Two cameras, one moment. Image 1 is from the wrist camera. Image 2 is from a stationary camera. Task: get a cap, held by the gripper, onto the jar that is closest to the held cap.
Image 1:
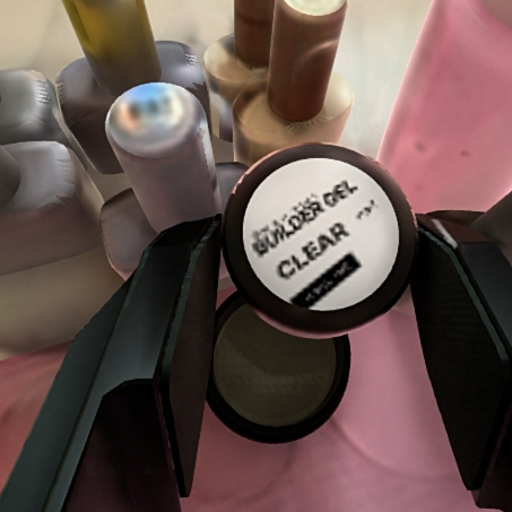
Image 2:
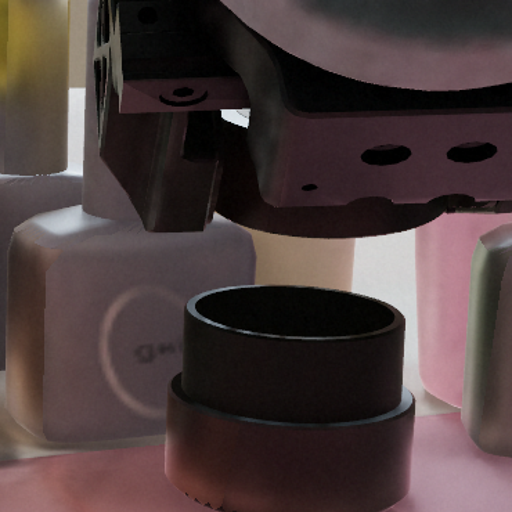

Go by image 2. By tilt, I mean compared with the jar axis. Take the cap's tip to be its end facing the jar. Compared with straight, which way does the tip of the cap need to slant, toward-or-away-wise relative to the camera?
Toward the camera
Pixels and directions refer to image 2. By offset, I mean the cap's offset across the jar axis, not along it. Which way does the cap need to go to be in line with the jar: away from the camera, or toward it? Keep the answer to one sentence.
It needs to go toward the camera.
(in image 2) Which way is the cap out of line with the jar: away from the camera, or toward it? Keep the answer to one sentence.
It is out of line away from the camera.
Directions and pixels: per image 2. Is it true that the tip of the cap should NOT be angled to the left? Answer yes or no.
no
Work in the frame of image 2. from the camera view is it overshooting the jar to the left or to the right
to the right
